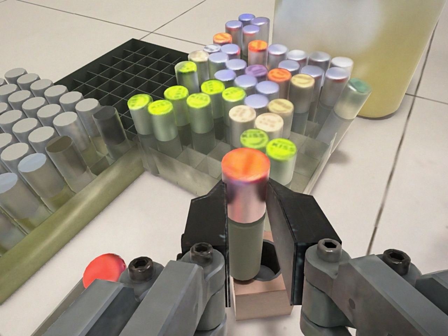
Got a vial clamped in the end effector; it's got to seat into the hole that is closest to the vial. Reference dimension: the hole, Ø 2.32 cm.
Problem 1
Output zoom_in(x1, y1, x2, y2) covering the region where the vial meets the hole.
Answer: zoom_in(150, 130, 330, 310)
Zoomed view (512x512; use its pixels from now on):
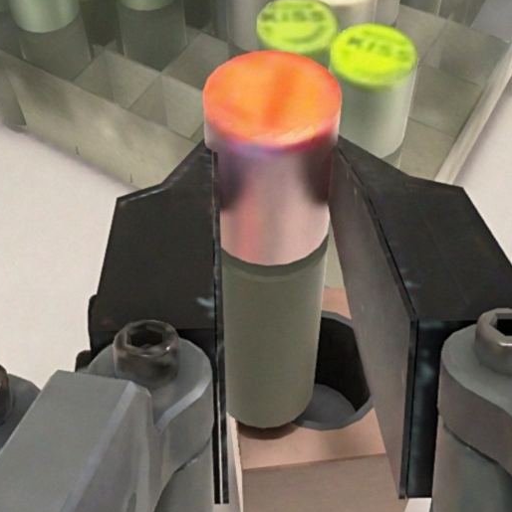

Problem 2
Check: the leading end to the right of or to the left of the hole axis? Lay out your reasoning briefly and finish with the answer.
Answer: Leading end at [263, 386], hole at [319, 367]
Gap along the axis ≈ 2.6 mm
Pushed straight in, it lands at [263, 391]
Its miss has a component of 54.4 px to the left
Scale that way ≈ 4.92 px/mm
Offset = 54.4 / 4.92 = 11.1 mm
Answer: Left

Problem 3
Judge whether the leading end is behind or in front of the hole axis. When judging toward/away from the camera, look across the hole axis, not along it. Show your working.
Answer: Leading end at [263, 386], hole at [319, 367]
Gap along the axis ≈ 2.6 mm
Pushed straight in, it lands at [263, 391]
Its miss has a component of 30.3 px toward the viewer
Scale that way ≈ 4.63 px/mm
Offset = 30.3 / 4.63 = 6.5 mm
Answer: In front

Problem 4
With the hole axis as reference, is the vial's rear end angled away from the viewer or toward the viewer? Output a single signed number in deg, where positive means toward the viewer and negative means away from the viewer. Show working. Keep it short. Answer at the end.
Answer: Leading end at [263, 386]
50 mm back along its center line: [268, 220]
If it were straight, that would be at [264, 248]
The difference has a component of 29.5 px away from the viewer
At about 5.23 px/mm, that's 29.5 / 5.23 = 5.6 mm
Its rear end leans asin(5.6 / 50) = 6° that way, so its leading end points toward the viewer
Answer: -6
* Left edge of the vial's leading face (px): [215, 381]
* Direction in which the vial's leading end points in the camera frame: [0.02, 0.75, 0.66]
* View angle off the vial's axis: 31°
